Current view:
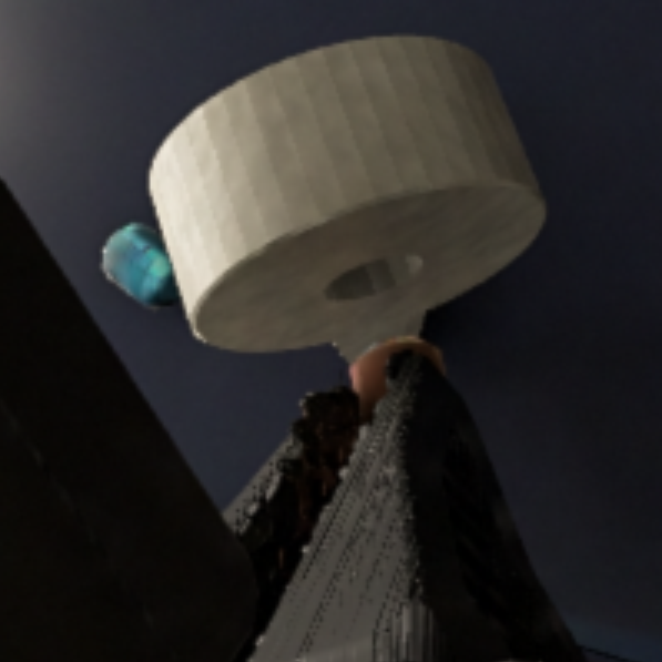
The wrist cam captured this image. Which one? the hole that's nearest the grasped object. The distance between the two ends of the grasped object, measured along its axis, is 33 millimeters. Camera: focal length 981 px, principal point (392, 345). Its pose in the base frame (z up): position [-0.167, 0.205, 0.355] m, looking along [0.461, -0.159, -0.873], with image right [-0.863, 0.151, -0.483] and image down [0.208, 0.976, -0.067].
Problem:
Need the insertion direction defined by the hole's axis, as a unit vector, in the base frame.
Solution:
[0.20, -0.98, 0.00]
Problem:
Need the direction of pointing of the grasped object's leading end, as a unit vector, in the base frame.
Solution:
[0.16, -0.97, -0.18]
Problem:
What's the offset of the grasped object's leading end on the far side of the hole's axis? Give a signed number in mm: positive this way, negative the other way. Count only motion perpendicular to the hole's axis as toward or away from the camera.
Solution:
+10.9
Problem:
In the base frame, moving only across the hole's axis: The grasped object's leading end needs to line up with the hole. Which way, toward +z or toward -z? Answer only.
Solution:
+z
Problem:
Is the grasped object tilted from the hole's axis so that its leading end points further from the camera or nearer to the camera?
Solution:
further
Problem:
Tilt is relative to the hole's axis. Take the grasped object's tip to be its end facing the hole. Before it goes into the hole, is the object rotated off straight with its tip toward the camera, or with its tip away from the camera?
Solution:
It's rotated with its tip away from the camera.
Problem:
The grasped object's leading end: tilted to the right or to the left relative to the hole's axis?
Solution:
right
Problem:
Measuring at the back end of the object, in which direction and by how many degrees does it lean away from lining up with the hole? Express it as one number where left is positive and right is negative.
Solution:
+6°
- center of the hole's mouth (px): (373, 278)
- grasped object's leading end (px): (393, 350)
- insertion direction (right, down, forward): [-0.32, -0.91, 0.25]
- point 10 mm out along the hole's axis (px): (392, 332)
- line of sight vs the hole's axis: 72°
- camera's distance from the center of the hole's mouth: 16.6 cm
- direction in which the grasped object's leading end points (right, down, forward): [-0.20, -0.90, 0.39]
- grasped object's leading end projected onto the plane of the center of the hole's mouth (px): (374, 298)
